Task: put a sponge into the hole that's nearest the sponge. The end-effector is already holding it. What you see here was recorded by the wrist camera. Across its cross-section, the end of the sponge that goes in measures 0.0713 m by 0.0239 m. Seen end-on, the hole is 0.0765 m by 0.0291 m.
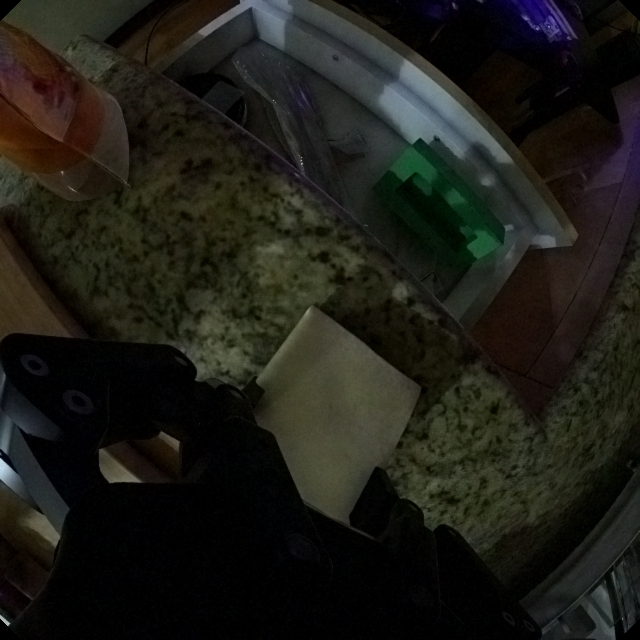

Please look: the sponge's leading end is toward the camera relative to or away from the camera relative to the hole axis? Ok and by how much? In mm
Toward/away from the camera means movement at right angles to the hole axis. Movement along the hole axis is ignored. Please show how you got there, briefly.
Leading end at [360, 353], hole at [437, 213]
Gap along the axis ≈ 150.1 mm
Pushed straight in, it lands at [435, 216]
Its miss has a component of 4.1 px away from the camera
Scale that way ≈ 1.0 px/mm
Offset = 4.1 / 1.0 = 4.1 mm
Answer: away, 4.1 mm
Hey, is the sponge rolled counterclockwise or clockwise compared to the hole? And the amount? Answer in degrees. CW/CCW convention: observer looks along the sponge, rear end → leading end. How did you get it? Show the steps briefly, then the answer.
Across its leading end, its midline runs from [305, 313] to [411, 391]
Matched to the hole, that would run from [309, 309] to [405, 392]
So it's rolled about 8° counterclockwise
Answer: counterclockwise, 8 degrees
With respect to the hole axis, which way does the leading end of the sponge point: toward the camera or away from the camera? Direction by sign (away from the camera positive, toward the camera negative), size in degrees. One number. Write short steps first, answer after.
If it were straight, the sponge would be seen about 60° from end-on
It's seen about 59° from end-on
Its rear end leans 60 - 59 = 1° toward the camera, so its leading end points away from the camera
Answer: 1
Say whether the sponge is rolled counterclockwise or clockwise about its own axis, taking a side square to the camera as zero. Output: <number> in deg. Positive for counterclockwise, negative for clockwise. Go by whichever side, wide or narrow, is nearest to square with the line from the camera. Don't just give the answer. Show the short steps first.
Across its leading end, its midline runs from [305, 313] to [411, 391]
Square to the camera, that would run from [302, 321] to [418, 386]
So it's rolled about 13° clockwise
Answer: -13
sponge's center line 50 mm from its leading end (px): [311, 437]
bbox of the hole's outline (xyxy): [394, 170, 479, 253]
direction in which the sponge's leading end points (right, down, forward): [0.49, -0.69, 0.53]
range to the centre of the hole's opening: 26.2 cm
